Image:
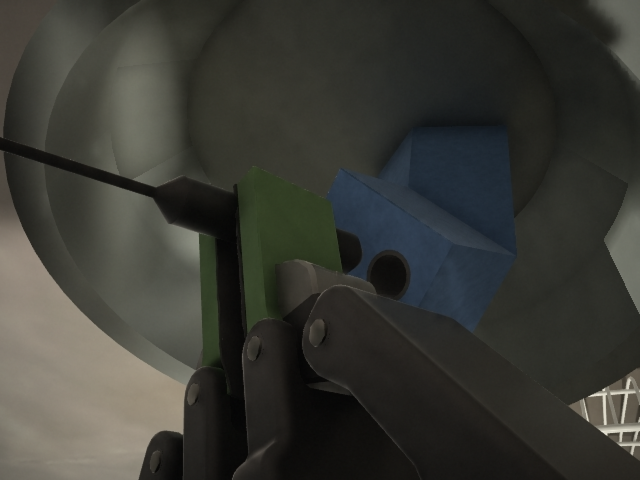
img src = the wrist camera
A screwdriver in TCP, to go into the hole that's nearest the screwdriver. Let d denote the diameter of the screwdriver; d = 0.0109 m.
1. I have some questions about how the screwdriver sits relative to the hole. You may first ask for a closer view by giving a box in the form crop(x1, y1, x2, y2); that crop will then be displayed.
crop(330, 200, 450, 320)
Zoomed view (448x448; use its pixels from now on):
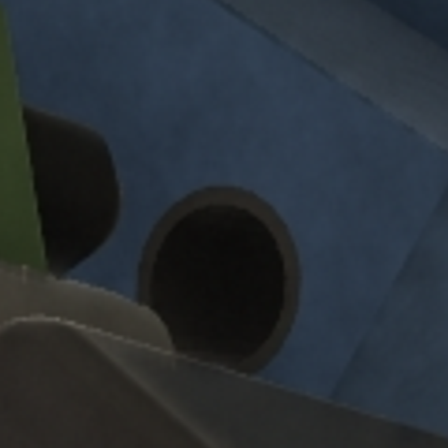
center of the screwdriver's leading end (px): [94, 211]
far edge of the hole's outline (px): [150, 276]
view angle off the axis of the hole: 36 degrees
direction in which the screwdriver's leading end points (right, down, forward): [0.80, 0.26, 0.55]
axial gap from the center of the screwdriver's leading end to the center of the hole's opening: 16.3 mm
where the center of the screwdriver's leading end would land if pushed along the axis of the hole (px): [233, 231]
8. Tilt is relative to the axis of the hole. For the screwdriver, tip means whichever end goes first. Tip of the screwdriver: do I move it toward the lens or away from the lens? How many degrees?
Away from the lens, 14°
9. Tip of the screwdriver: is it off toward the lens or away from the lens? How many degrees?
Toward the lens, 14°
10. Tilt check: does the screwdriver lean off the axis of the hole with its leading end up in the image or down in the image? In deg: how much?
down, 8 degrees
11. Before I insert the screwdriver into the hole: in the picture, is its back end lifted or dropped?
Lifted
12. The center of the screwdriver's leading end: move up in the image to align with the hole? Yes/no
no
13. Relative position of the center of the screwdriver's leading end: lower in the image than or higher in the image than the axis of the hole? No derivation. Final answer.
higher
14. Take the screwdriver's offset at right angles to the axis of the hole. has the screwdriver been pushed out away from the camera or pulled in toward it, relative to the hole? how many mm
pulled in toward the camera, 0.9 mm
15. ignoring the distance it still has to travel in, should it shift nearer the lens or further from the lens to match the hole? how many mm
further from the lens, 0.9 mm
